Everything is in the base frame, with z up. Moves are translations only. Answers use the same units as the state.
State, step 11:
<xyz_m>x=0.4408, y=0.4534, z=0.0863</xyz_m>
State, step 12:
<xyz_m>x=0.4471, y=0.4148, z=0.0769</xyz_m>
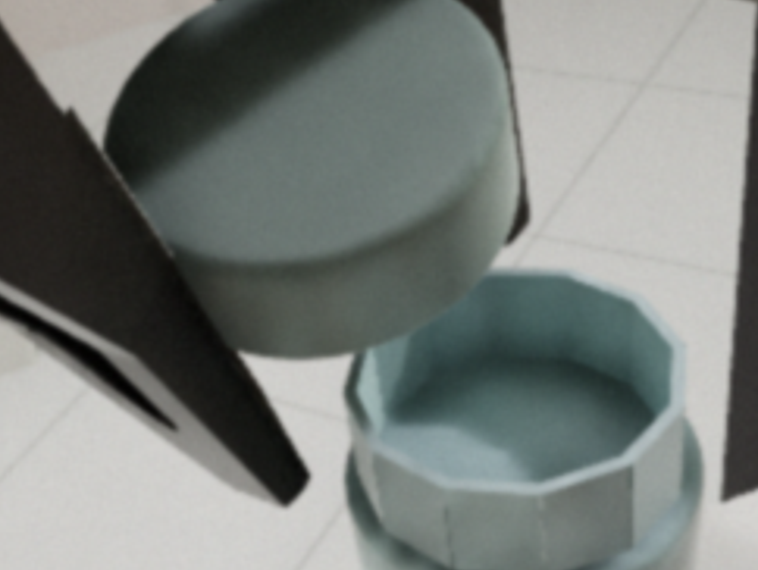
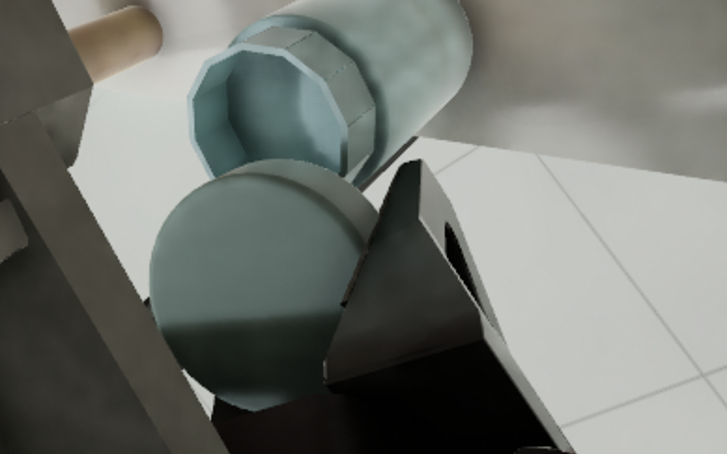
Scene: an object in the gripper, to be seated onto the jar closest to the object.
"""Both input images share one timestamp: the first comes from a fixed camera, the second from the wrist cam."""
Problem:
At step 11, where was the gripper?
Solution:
x=0.4408, y=0.4534, z=0.0863
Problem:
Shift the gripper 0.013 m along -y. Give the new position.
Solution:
x=0.4471, y=0.4018, z=0.0769
